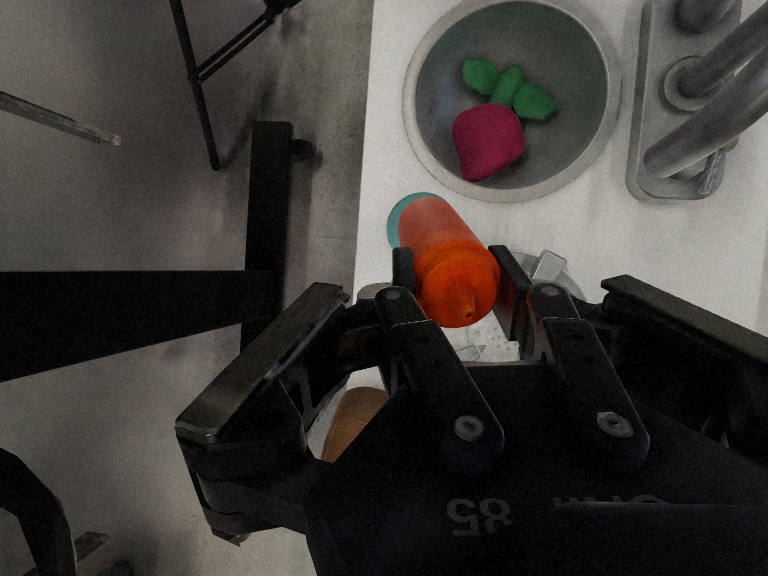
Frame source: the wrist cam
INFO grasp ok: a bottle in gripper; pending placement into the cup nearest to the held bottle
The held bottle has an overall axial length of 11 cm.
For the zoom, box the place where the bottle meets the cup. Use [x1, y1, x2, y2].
[270, 50, 570, 350]
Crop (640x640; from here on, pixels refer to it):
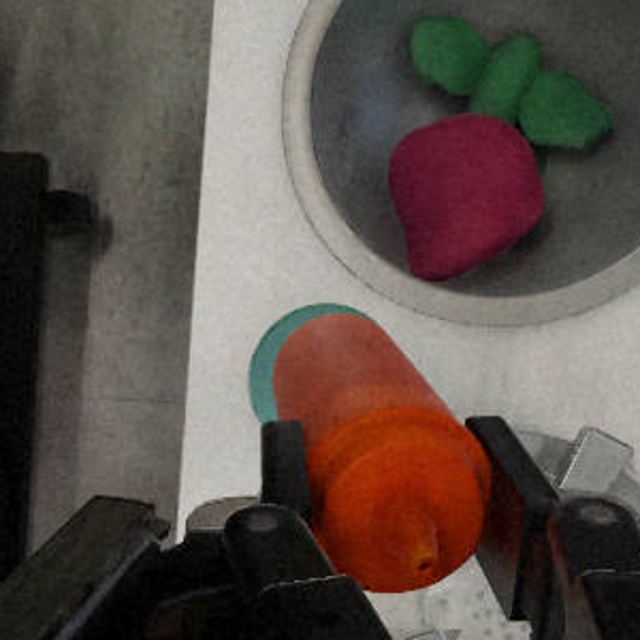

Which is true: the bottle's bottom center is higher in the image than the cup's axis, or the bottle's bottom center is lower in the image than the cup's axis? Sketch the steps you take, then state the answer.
Bottom at [336, 377], cup at [323, 380]
Gap along the axis ≈ 41.5 mm
Pushed straight in, it lands at [344, 392]
Its miss has a component of 11.6 px toward the bottom of the picture
Scale that way ≈ 3.29 px/mm
Offset = 11.6 / 3.29 = 3.5 mm
=> lower

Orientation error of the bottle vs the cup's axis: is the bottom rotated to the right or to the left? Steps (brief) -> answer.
Bottom at [336, 377]
50 mm back along its center line: [365, 440]
If it were straight, that would be at [322, 350]
The difference has a component of 42.8 px to the right
At about 4.89 px/mm, that's 42.8 / 4.89 = 8.8 mm
Its top leans asin(8.8 / 50) = 10° that way, so its bottom points to the left
=> left

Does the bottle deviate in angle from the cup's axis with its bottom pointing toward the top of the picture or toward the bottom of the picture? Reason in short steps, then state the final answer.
Bottom at [336, 377]
50 mm back along its center line: [365, 440]
If it were straight, that would be at [322, 350]
The difference has a component of 88.7 px toward the bottom of the picture
At about 4.89 px/mm, that's 88.7 / 4.89 = 18.1 mm
Its top leans asin(18.1 / 50) = 21° that way, so its bottom points toward the top of the picture
=> up

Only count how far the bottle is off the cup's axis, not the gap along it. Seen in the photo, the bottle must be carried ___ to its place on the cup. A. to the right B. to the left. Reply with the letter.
B

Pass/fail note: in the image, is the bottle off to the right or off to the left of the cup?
Off to the right
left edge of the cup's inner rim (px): [250, 382]
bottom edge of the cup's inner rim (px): [323, 454]
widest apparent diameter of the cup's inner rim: 148 px
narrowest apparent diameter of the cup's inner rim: 144 px
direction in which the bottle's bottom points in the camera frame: [-0.02, -0.40, 0.92]
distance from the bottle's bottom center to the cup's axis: 7.3 mm
